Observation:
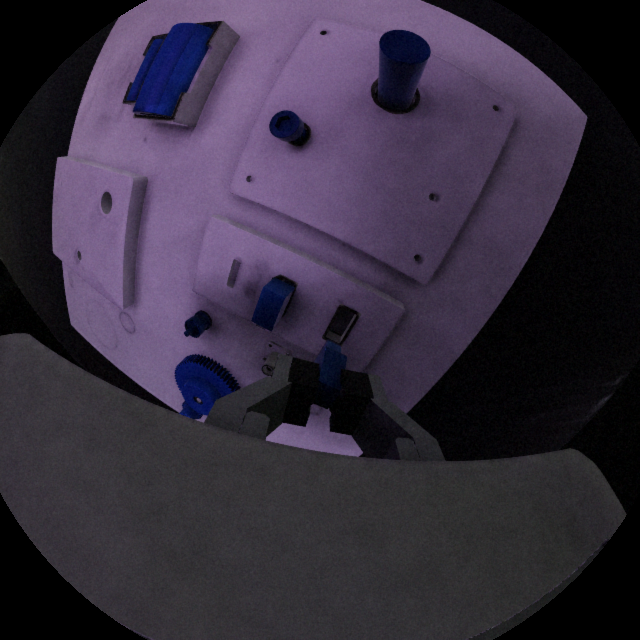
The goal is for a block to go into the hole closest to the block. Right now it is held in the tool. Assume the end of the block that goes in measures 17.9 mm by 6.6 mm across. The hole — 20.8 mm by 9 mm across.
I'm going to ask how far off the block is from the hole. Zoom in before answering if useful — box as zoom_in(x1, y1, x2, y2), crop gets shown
zoom_in(250, 300, 390, 440)
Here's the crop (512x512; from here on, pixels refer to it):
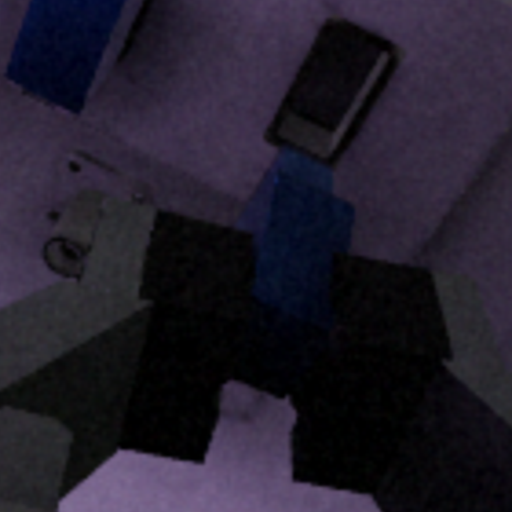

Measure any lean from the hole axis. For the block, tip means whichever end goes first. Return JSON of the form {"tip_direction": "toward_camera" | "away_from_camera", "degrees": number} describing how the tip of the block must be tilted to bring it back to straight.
{"tip_direction": "toward_camera", "degrees": 6}

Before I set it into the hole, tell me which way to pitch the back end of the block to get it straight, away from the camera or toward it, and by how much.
Away from the camera by 6°

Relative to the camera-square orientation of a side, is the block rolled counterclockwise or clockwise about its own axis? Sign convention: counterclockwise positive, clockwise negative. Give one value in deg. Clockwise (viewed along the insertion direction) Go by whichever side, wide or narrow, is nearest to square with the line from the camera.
-28

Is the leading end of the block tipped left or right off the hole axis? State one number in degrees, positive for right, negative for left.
-8

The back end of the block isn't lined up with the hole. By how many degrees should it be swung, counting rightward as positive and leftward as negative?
-8°

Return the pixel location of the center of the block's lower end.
(271, 211)

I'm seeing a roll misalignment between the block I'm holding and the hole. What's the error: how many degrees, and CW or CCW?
3° CW

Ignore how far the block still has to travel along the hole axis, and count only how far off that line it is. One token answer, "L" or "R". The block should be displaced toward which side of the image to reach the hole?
R

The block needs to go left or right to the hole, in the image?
Right

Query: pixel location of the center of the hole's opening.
(331, 97)

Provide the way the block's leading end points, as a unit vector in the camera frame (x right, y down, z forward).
[0.02, -0.38, 0.92]

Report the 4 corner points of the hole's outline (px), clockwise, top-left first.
(335, 26), (392, 55), (327, 162), (274, 136)

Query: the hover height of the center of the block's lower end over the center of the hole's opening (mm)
30.2 mm

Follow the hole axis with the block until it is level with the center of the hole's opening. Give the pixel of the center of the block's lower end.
(307, 92)
